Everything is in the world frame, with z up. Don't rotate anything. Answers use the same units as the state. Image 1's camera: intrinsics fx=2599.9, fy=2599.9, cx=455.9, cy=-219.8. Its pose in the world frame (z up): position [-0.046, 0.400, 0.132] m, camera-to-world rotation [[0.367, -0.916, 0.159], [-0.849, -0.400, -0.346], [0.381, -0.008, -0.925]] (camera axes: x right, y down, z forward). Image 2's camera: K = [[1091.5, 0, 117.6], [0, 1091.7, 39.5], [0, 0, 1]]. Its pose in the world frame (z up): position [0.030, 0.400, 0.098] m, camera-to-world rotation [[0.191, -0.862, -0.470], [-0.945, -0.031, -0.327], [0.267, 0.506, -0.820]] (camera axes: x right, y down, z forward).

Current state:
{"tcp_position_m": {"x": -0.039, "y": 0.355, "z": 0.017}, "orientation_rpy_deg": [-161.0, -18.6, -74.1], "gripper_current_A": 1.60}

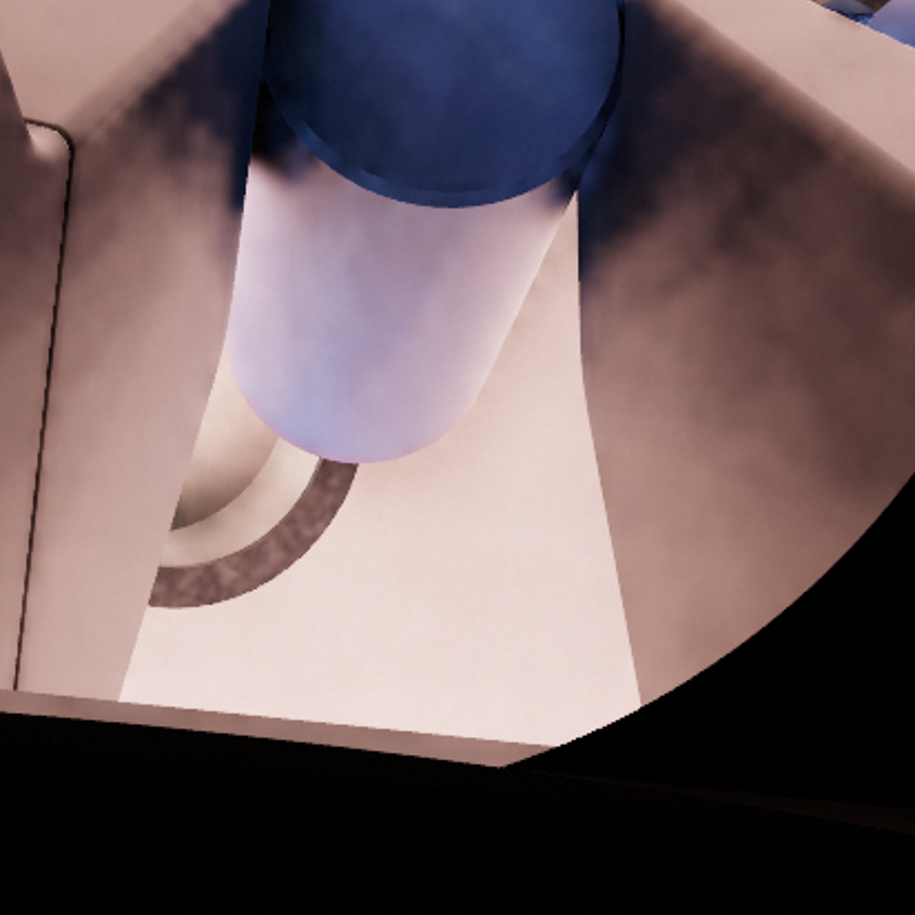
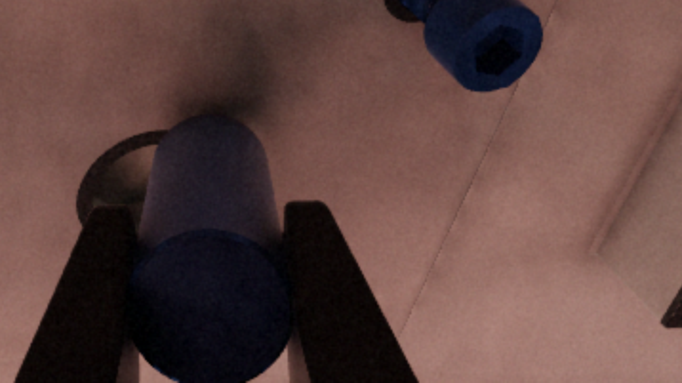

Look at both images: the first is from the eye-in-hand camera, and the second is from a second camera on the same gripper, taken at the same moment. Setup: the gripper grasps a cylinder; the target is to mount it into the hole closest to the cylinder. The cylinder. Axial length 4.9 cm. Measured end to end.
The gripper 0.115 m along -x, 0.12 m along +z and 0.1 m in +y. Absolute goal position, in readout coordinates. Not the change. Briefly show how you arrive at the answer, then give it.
Now at {"x": -0.039, "y": 0.355, "z": 0.017}
Move by {"x": -0.115, "y": 0.100, "z": 0.120}
x: -0.039 - 0.115 = -0.154
y: 0.355 + 0.100 = 0.455
z: 0.017 + 0.120 = 0.137
Answer: {"x": -0.154, "y": 0.455, "z": 0.137}
